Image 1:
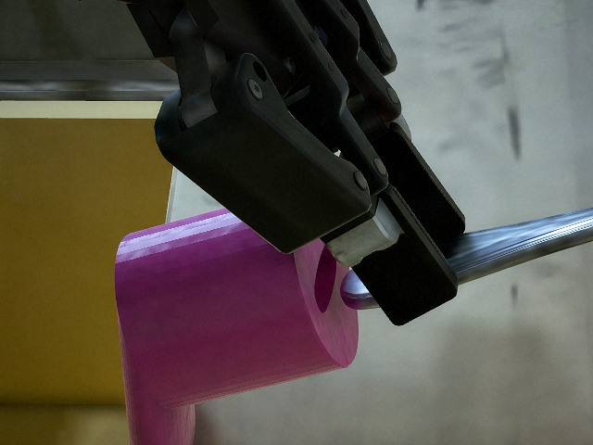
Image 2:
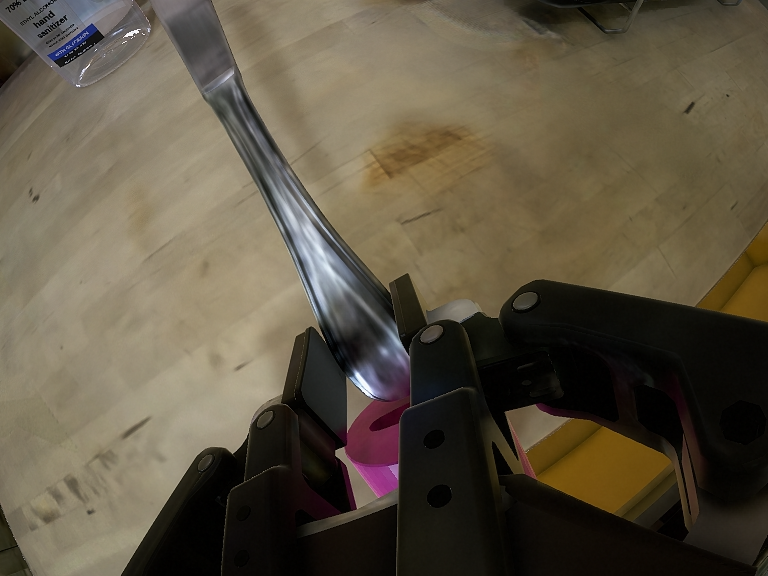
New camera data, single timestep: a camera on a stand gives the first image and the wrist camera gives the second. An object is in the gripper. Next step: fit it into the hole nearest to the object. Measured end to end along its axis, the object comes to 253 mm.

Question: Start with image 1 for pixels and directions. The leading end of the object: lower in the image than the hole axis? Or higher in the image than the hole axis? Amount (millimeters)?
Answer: lower, 4.9 mm
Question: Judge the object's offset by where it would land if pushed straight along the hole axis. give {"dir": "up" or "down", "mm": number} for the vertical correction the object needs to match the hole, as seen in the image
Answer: {"dir": "up", "mm": 4.9}
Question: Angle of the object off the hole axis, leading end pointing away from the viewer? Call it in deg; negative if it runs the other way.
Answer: -1
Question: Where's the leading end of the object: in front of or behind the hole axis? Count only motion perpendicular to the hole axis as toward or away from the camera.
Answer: behind
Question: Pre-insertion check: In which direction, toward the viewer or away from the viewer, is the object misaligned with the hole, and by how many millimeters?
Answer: Away from the viewer, 3.6 mm
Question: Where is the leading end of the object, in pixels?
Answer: (340, 291)
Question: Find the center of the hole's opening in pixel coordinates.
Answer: (325, 276)
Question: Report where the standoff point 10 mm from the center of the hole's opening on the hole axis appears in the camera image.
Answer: (358, 268)
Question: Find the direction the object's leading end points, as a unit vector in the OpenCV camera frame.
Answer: [-0.93, 0.26, 0.27]
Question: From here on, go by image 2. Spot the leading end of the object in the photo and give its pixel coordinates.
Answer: (407, 396)
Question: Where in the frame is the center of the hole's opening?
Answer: (412, 408)
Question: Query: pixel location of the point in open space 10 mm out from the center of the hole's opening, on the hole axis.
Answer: (398, 384)
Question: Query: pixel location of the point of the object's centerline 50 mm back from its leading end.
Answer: (328, 267)
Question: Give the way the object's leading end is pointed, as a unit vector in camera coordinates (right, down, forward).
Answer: [0.50, 0.85, 0.15]
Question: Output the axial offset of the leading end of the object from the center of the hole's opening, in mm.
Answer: 2.2 mm
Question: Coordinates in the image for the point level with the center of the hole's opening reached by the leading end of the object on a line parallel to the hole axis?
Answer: (410, 401)
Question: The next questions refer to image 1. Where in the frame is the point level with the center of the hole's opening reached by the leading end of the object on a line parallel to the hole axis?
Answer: (333, 292)
